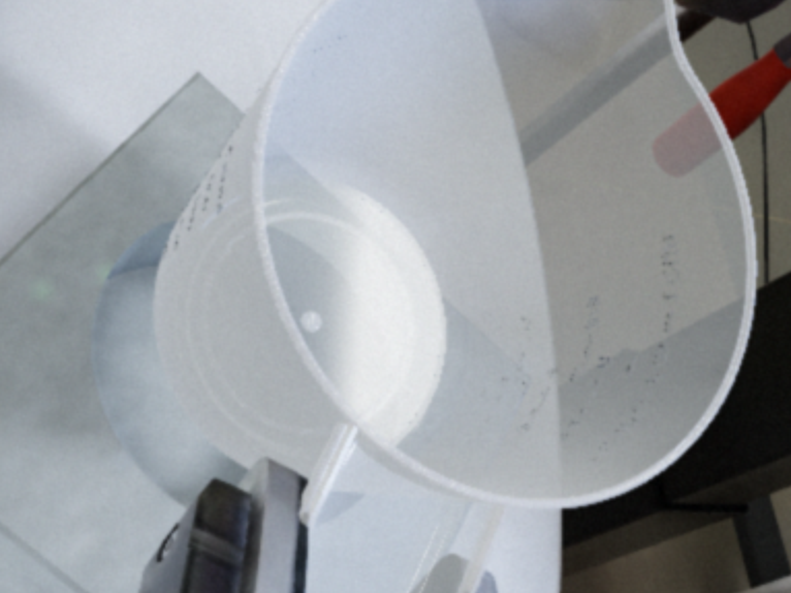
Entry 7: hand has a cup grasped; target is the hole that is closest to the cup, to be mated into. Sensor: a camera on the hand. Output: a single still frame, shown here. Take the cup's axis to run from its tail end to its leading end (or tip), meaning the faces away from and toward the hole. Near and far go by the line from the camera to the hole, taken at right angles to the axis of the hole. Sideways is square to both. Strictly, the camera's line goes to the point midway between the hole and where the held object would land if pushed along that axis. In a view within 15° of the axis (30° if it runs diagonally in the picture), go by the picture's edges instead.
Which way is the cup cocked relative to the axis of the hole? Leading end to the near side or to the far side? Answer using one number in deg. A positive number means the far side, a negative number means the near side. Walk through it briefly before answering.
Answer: Leading end at (309, 322)
50 mm back along its center line: (418, 268)
If it were straight, that would be at (453, 208)
The difference has a component of 55.4 px to the near side
At about 3.99 px/mm, that's 55.4 / 3.99 = 13.9 mm
Its tail end leans asin(13.9 / 50) = 16° that way, so its leading end points to the far side
Answer: 16
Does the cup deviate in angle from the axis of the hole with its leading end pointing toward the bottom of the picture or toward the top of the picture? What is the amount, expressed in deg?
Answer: Up, 5 degrees
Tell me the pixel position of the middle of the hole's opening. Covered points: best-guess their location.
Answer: (255, 365)
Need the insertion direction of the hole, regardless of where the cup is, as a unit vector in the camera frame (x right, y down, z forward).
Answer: [-0.56, 0.42, 0.72]
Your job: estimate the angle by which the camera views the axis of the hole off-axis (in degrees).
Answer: 36 degrees
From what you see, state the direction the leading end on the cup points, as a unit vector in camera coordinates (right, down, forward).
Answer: [-0.43, 0.21, 0.88]
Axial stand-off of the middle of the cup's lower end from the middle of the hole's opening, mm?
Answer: 22.8 mm
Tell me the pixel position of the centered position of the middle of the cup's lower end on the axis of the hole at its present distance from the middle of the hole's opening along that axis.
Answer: (308, 323)
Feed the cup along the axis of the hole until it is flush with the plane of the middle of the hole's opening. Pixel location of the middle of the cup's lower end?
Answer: (257, 363)
